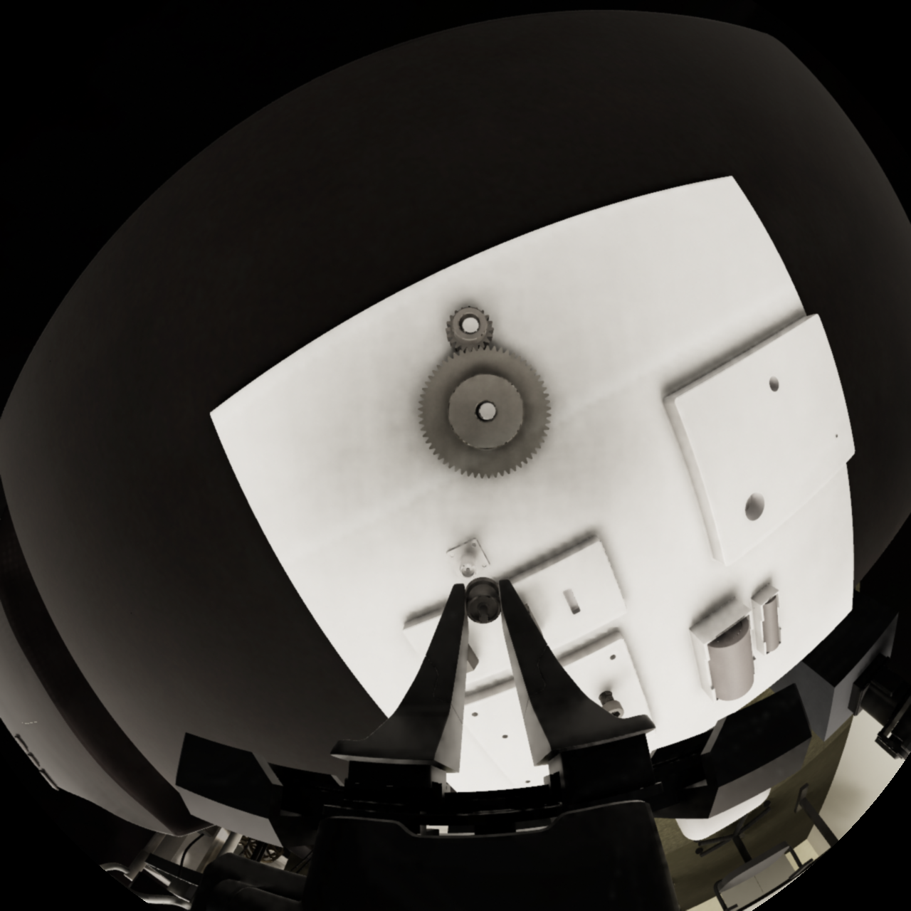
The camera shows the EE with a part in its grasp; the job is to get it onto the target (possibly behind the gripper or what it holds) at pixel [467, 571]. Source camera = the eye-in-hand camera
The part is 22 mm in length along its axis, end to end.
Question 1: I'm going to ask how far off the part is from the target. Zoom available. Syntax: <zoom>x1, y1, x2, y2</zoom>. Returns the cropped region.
<zoom>440, 530, 540, 630</zoom>
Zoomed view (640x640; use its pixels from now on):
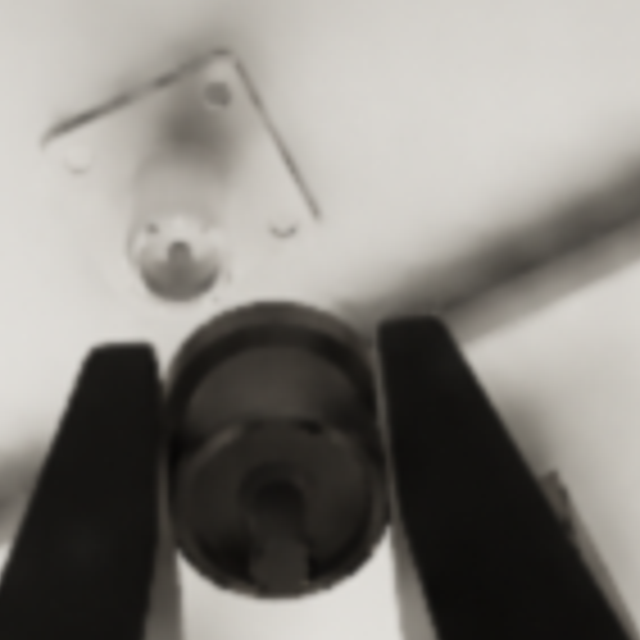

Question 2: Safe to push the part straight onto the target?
Not yet. Shift the part 6.3 mm left and 0.6 mm farther from the camera. Then slide it straight on.

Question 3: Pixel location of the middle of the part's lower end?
[272, 398]

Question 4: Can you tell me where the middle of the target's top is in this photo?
[179, 264]

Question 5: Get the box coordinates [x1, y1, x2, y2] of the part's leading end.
[160, 297, 385, 495]

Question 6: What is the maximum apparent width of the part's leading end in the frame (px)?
225

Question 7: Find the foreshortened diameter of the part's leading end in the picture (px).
197

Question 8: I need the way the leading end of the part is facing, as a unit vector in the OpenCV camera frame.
[0.04, -0.10, 0.99]

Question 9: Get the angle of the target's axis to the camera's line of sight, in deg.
23

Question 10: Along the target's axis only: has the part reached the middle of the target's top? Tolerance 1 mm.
no

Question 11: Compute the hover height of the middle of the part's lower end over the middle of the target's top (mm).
24.6

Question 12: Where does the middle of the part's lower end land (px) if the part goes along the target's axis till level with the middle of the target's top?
[263, 254]

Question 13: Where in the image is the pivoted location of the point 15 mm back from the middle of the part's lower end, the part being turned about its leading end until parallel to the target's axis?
[279, 507]
